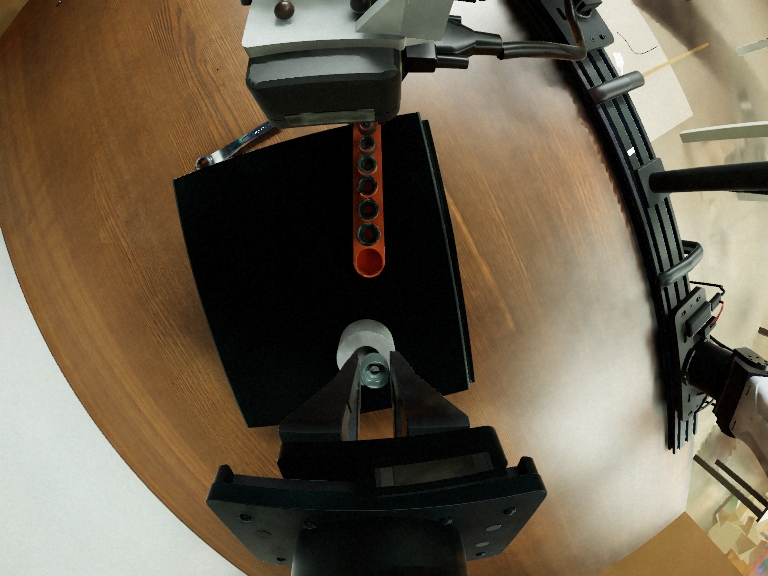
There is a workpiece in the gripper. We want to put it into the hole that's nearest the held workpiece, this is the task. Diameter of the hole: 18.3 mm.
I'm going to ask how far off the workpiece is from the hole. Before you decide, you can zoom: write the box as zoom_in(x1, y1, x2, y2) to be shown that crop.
zoom_in(320, 300, 420, 400)
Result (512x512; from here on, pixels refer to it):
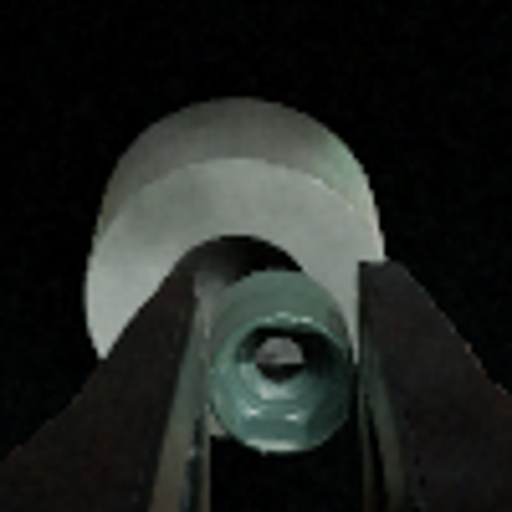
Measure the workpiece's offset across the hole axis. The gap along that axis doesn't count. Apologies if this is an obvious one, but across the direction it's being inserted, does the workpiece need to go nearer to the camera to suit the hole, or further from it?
further
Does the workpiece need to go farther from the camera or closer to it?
Farther from the camera, by 2.3 mm.
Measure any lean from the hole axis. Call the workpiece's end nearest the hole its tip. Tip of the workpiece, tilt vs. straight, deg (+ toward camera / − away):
-9°
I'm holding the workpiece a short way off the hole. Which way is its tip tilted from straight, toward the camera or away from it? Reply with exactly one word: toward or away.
away
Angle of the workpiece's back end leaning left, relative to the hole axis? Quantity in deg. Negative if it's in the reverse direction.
-1
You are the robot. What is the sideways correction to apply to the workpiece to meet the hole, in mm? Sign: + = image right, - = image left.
-4.6 mm
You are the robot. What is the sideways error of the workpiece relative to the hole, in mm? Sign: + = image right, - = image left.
+4.6 mm
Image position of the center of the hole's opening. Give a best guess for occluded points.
(237, 304)
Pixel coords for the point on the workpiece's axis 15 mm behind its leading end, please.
(280, 375)
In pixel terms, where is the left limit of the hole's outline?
(161, 304)
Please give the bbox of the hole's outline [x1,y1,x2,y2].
[161, 234, 312, 372]
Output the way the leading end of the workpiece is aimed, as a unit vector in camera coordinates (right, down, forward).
[-0.06, -0.04, 1.00]
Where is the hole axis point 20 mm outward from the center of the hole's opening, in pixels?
(235, 376)
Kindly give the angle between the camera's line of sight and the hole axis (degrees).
24 degrees
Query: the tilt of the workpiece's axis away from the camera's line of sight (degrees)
16 degrees
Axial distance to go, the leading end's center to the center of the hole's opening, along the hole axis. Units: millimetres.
14.4 mm
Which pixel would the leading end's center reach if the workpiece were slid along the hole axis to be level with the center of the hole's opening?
(275, 287)
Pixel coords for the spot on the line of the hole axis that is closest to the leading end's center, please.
(236, 355)
